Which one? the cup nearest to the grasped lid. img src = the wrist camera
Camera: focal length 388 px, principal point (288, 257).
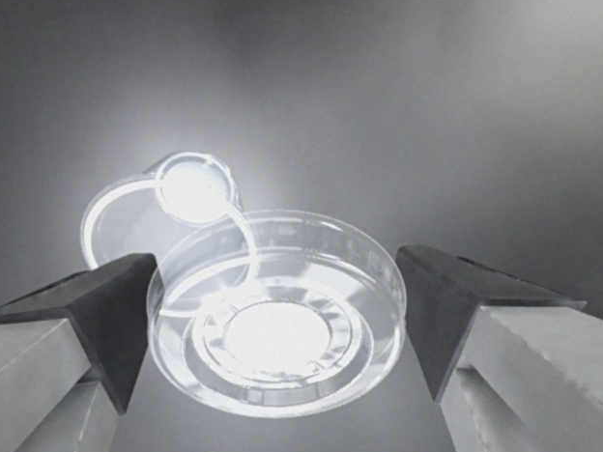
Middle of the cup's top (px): (172, 257)
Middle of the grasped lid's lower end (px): (277, 319)
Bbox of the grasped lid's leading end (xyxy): [147, 210, 405, 392]
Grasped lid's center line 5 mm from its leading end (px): (278, 340)
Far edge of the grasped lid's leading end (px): (254, 392)
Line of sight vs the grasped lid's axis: 47°
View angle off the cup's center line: 40°
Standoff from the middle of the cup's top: 26.4 mm
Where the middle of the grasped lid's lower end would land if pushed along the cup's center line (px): (276, 238)
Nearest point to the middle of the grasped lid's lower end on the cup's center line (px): (144, 341)
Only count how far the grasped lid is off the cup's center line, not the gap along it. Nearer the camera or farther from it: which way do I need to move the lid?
Farther from it.
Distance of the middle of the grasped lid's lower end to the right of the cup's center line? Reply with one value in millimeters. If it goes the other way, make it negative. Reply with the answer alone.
23.8
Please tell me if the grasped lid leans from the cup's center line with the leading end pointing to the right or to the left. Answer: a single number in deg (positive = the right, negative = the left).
0
